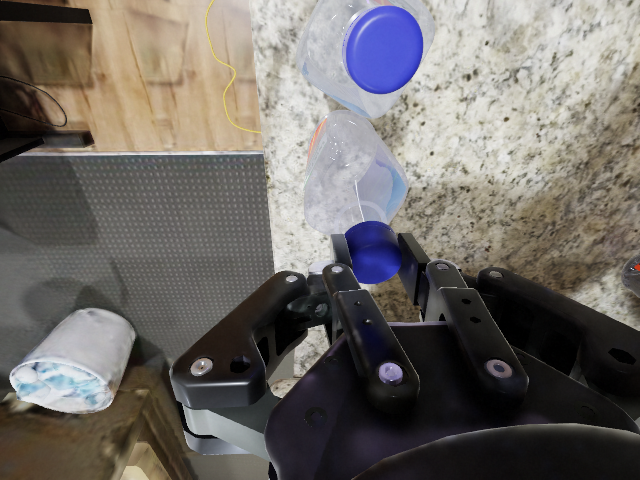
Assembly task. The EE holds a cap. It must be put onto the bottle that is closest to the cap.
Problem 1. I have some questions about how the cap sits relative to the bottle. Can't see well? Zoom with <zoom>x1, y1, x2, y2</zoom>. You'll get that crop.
<zoom>310, 180, 420, 290</zoom>
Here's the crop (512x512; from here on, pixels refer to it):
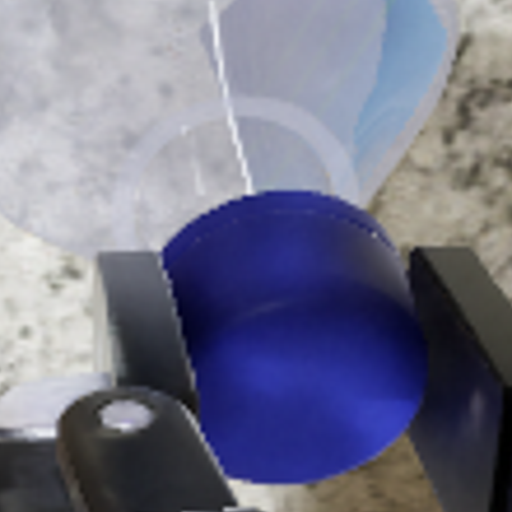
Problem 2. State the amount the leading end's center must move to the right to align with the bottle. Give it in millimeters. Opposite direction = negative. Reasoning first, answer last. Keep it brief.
Leading end at [272, 294], bottle at [248, 271]
Gap along the axis ≈ 6.1 mm
Pushed straight on, it lands at [264, 266]
Its miss has a component of 17.1 px to the right
Scale that way ≈ 8.33 px/mm
Offset = 17.1 / 8.33 = 2.1 mm
Answer: -2.1
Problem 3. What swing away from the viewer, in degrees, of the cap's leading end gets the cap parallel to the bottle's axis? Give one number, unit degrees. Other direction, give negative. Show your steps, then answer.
Leading end at [272, 294]
10 mm back along its center line: [285, 351]
If it were straight, that would be at [285, 345]
The difference has a component of 6.4 px away from the viewer
At about 7.07 px/mm, that's 6.4 / 7.07 = 0.9 mm
Its back end leans asin(0.9 / 10) = 5° that way, so its leading end points toward the viewer
Answer: 5
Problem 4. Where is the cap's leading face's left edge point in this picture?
[144, 324]
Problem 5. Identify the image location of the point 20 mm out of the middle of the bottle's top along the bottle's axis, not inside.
[272, 371]
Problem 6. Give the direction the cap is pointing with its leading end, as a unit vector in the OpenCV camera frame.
[-0.03, -0.63, 0.78]
